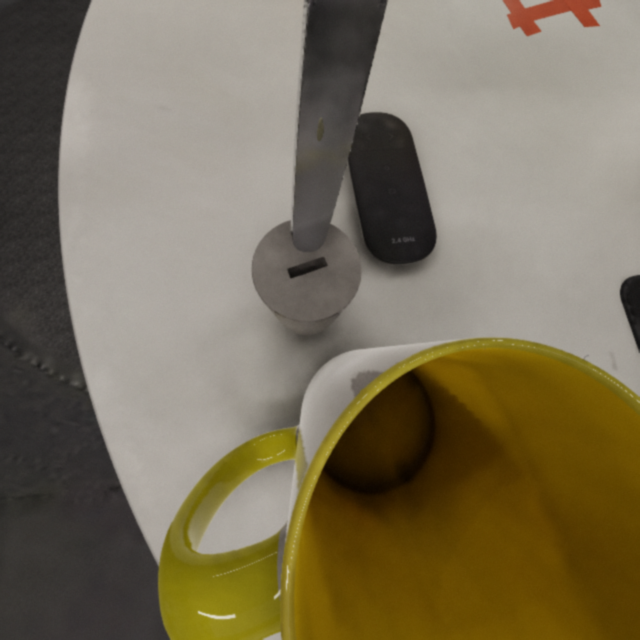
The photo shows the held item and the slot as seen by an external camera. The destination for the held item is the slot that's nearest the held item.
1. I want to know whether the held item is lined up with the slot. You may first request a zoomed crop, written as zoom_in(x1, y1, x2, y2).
zoom_in(120, 20, 490, 390)
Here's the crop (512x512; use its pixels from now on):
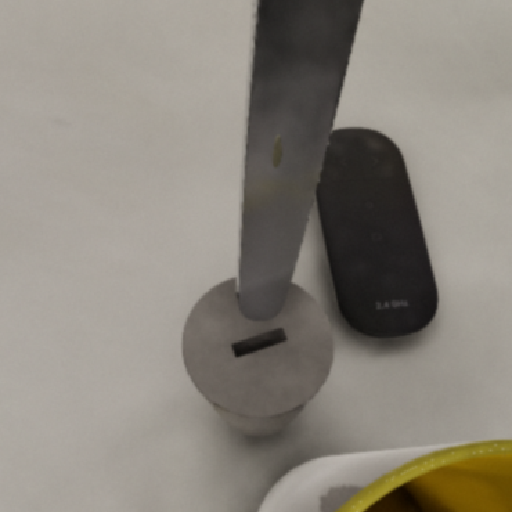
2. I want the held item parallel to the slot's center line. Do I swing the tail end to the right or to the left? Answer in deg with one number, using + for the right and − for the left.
-7.4
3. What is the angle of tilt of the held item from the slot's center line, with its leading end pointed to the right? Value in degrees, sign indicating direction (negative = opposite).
-7.4
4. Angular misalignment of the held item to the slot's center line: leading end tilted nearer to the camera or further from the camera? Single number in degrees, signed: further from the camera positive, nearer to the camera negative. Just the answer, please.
-28.9
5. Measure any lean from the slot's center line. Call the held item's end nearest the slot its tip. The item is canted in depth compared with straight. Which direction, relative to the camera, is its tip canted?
Toward the camera
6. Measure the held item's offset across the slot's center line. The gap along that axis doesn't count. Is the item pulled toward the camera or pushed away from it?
pushed
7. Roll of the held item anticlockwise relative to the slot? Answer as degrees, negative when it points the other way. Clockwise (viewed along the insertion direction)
-9.0
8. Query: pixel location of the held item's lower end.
(258, 317)
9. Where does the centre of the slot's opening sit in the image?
(259, 342)
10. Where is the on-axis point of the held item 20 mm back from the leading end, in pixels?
(270, 238)
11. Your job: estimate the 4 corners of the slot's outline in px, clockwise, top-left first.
(230, 344), (282, 326), (287, 340), (236, 358)
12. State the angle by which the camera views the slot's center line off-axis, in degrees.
23.4
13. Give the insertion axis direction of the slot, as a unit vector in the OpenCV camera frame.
[-0.07, 0.16, 0.99]
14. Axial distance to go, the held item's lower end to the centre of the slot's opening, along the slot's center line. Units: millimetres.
3.7 mm
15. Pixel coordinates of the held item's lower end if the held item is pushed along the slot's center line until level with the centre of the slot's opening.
(258, 324)
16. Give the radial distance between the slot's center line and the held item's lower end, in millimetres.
5.6
